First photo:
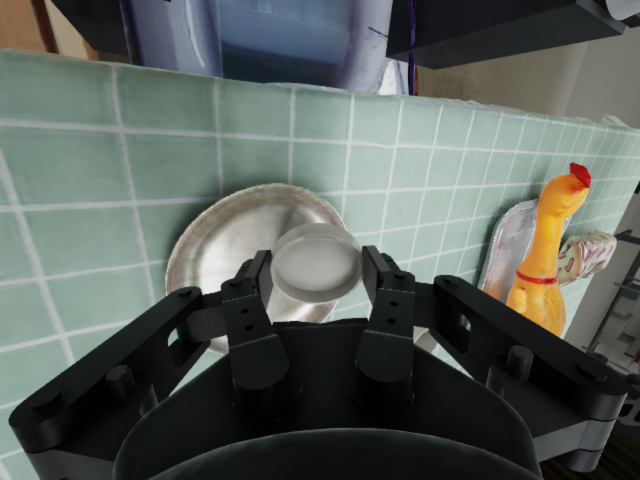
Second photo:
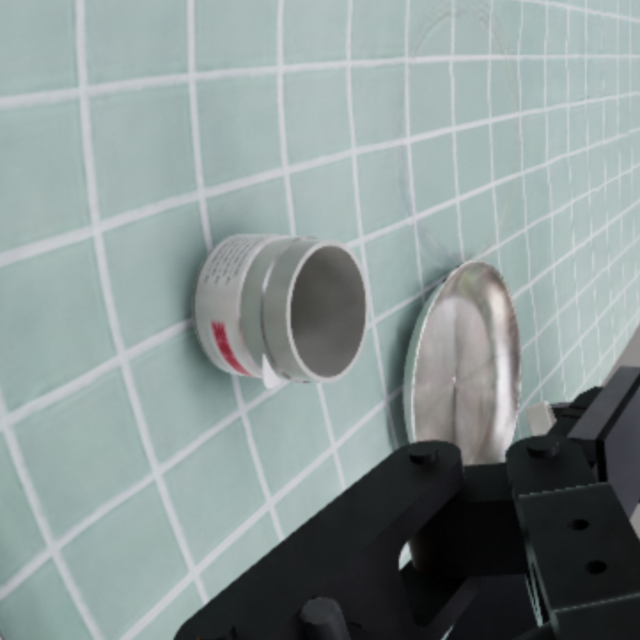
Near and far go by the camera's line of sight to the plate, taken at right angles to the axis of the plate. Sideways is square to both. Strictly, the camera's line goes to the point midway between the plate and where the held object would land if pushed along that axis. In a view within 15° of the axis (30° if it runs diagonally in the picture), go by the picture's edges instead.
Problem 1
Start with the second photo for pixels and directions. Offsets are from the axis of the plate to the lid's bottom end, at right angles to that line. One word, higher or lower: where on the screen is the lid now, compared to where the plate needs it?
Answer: lower
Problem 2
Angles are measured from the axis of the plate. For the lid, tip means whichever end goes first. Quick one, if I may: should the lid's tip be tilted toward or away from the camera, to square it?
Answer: Away
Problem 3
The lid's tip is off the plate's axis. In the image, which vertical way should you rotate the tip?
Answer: Up
